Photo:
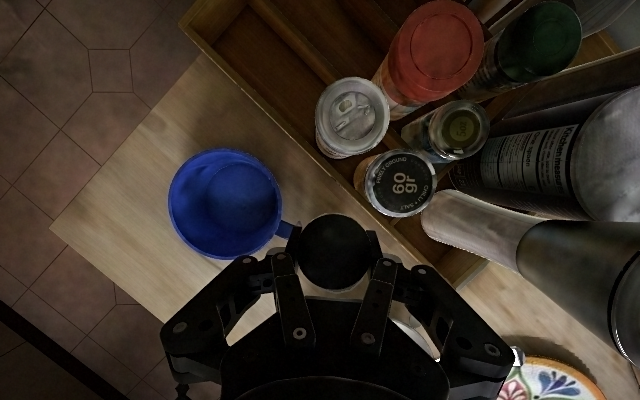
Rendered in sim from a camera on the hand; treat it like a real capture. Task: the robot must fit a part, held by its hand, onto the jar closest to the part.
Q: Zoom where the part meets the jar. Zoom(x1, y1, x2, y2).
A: zoom(210, 130, 410, 330)
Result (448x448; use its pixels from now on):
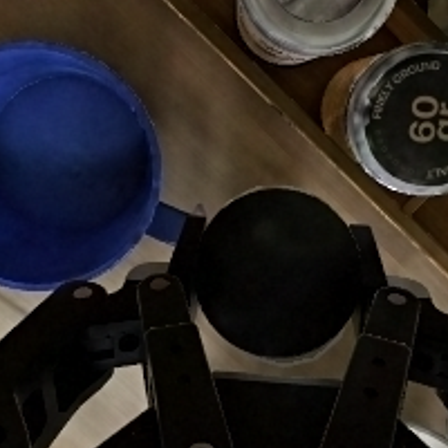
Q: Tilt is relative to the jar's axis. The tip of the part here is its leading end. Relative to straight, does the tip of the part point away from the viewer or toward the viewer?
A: away
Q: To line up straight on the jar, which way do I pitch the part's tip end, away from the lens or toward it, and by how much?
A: Toward the lens, 8°
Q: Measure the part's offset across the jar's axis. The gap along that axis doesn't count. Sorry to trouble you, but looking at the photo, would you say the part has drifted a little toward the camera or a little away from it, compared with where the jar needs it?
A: toward
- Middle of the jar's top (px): (285,304)
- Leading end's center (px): (276,264)
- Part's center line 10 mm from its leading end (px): (276,270)
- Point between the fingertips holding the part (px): (277,242)
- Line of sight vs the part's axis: 11°
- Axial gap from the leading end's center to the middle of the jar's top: 6.8 mm
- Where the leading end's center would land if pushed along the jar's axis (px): (275,257)
